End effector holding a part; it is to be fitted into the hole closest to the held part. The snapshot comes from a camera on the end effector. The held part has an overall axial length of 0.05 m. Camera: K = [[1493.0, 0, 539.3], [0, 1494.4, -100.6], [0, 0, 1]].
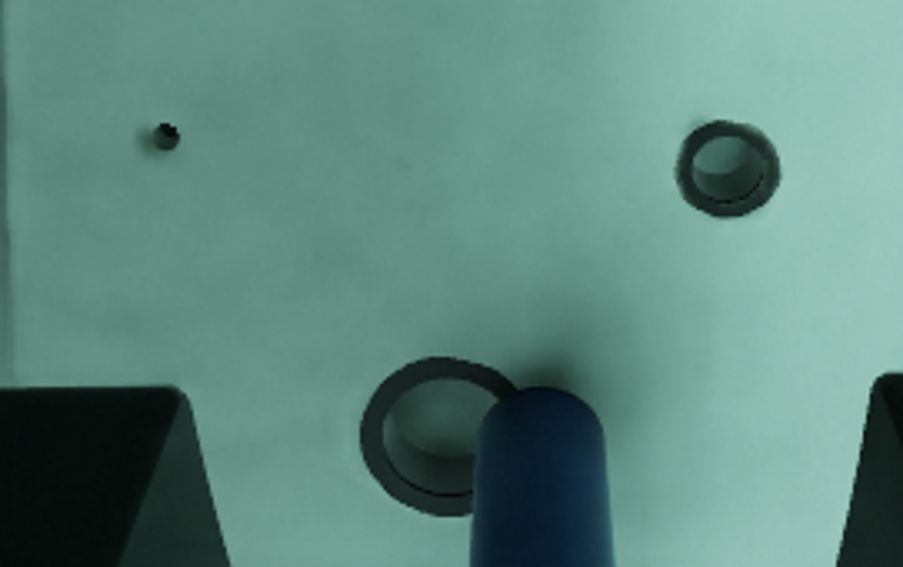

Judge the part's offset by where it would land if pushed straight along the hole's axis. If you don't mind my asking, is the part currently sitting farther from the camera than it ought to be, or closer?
closer
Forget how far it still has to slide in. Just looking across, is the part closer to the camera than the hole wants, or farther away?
closer
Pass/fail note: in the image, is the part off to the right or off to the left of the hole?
Off to the right
